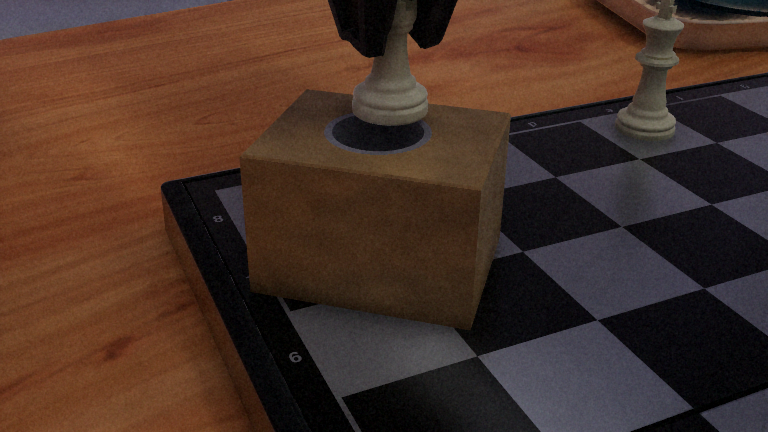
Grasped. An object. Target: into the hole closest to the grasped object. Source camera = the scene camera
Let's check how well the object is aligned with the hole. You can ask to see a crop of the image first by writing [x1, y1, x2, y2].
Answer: [280, 0, 480, 200]
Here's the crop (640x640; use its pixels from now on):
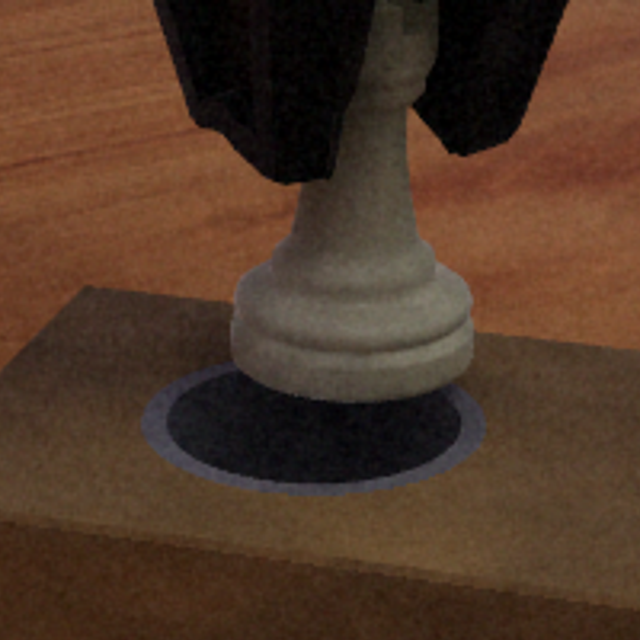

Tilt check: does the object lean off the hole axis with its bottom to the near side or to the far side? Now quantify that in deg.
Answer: 0°

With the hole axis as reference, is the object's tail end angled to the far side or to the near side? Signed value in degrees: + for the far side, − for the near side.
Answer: 0

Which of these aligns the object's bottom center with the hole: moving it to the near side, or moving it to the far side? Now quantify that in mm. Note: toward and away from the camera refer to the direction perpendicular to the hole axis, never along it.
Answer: 6.1 mm to the near side

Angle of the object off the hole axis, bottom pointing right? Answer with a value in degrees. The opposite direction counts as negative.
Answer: 0

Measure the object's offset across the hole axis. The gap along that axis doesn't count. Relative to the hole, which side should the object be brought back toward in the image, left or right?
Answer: Left

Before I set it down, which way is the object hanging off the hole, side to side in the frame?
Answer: Right
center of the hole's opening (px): (313, 420)
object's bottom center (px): (351, 355)
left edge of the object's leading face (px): (230, 353)
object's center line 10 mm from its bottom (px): (354, 226)
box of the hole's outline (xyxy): [166, 362, 460, 483]
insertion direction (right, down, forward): [-0.01, 0.87, 0.50]
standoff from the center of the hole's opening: 2.5 mm
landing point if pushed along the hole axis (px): (351, 387)
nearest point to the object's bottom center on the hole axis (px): (314, 388)
